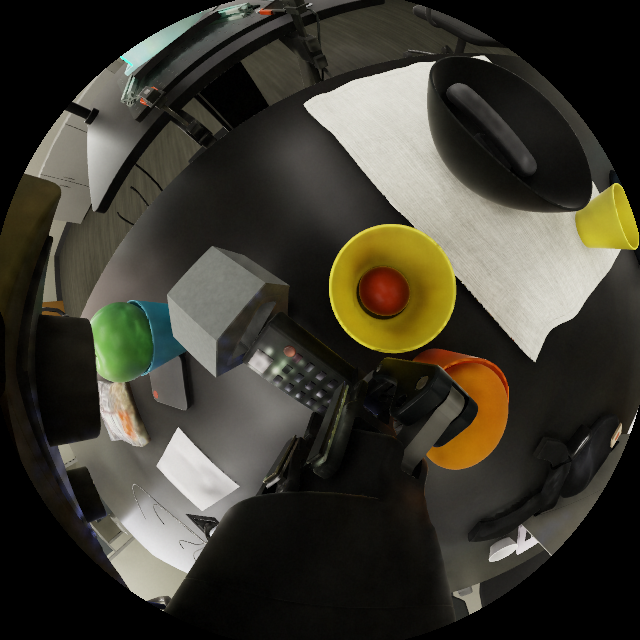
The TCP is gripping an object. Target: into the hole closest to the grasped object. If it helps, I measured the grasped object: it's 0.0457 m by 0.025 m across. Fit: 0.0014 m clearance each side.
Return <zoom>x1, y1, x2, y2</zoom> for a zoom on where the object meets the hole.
<zoom>170, 260, 360, 450</zoom>
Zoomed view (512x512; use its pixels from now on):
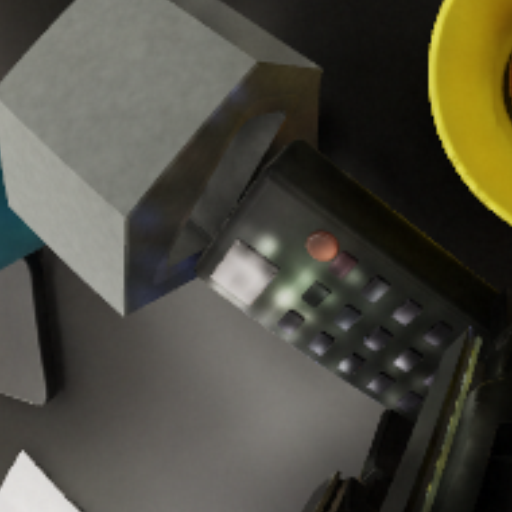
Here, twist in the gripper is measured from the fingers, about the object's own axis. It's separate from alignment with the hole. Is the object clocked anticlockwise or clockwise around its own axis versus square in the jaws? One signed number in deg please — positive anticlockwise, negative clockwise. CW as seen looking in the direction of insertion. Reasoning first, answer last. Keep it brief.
Across its leading end, its midline runs from (206, 252) to (281, 147)
Square in the fingers, that would run from (199, 259) to (286, 142)
So it's rolled about 13° anticlockwise
So: +13
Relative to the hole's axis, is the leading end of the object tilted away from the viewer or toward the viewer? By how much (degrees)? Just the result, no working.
toward, 14°
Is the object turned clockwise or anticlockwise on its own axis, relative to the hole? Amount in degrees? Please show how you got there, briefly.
Across its leading end, its midline runs from (206, 252) to (281, 147)
Matched to the hole, that would run from (200, 259) to (286, 142)
So it's rolled about 13° anticlockwise
So: anticlockwise, 13°
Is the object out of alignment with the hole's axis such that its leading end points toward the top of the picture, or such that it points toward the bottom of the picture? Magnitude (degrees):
up, 1°
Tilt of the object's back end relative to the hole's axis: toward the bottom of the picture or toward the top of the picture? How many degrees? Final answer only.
down, 1°
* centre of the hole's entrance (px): (225, 189)
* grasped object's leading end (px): (240, 203)
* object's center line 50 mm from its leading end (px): (382, 310)
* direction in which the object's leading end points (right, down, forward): [-0.78, -0.62, -0.12]
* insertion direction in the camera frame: [-0.82, -0.57, 0.11]
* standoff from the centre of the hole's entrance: 3.7 mm
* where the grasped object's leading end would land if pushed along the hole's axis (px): (230, 195)
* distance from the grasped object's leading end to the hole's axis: 7.2 mm
